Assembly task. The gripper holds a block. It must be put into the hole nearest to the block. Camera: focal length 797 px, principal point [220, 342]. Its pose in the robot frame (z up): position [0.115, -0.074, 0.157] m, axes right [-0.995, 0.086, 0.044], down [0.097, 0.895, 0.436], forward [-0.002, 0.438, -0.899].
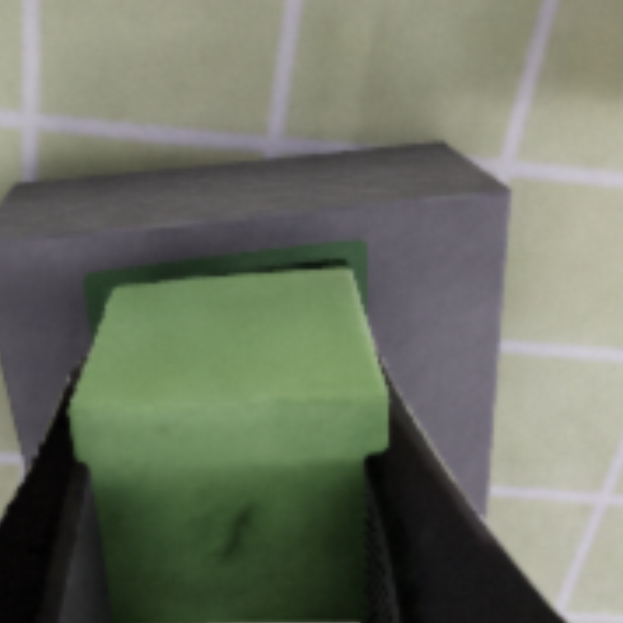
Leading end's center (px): [236, 379]
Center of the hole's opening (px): [233, 378]
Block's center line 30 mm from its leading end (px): [235, 497]
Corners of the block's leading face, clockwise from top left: [108, 279], [352, 267], [350, 469], [134, 477]
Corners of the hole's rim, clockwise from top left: [97, 282], [348, 258], [352, 463], [131, 485]
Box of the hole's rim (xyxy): [97, 258, 352, 485]
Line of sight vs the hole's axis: 29°
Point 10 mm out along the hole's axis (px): [236, 408]
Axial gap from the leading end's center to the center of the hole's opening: 12.0 mm
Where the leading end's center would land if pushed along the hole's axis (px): [231, 345]
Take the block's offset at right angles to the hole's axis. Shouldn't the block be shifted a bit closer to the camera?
No
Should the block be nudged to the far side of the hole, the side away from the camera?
Yes
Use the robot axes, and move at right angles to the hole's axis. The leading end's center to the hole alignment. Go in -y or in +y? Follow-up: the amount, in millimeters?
+y, 6.4 mm
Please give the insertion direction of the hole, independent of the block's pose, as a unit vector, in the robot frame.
[0.00, 0.00, -1.00]
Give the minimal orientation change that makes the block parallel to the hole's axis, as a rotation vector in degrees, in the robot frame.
[-1, -4, 0]
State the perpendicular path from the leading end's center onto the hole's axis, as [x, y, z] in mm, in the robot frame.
[0.3, 6.4, 0.0]
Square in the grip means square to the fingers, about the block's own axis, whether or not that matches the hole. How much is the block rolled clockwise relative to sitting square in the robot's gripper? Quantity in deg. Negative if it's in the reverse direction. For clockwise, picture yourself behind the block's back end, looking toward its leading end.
1
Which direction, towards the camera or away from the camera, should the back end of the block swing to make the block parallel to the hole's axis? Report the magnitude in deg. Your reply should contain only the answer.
Away, 1°
